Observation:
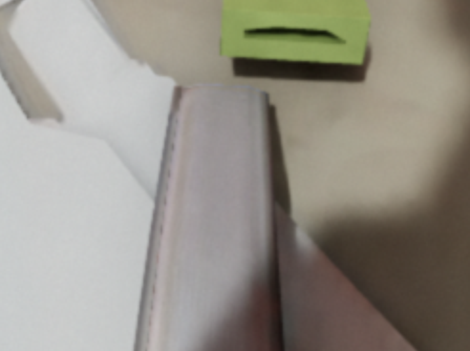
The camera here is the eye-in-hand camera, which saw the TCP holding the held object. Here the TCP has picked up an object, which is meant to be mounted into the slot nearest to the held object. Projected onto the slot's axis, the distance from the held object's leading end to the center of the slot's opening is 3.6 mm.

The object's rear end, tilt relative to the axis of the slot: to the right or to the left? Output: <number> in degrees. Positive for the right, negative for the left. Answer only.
0
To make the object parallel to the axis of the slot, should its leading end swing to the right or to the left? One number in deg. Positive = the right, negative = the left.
0
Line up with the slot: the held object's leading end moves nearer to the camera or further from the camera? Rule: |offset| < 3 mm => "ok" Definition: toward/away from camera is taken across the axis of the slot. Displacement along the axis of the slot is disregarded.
nearer
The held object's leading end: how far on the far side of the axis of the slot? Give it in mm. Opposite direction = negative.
17.7
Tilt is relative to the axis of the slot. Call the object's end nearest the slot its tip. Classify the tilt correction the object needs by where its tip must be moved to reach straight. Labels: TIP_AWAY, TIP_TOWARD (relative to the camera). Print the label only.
TIP_TOWARD
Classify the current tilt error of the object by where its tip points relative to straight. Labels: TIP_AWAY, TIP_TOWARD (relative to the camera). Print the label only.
TIP_AWAY
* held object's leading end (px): (221, 88)
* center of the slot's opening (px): (295, 34)
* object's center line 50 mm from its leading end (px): (215, 189)
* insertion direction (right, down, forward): [-0.06, -0.51, 0.86]
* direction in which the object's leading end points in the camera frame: [-0.06, -0.46, 0.88]
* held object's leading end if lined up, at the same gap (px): (296, 40)
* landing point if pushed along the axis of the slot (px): (221, 82)
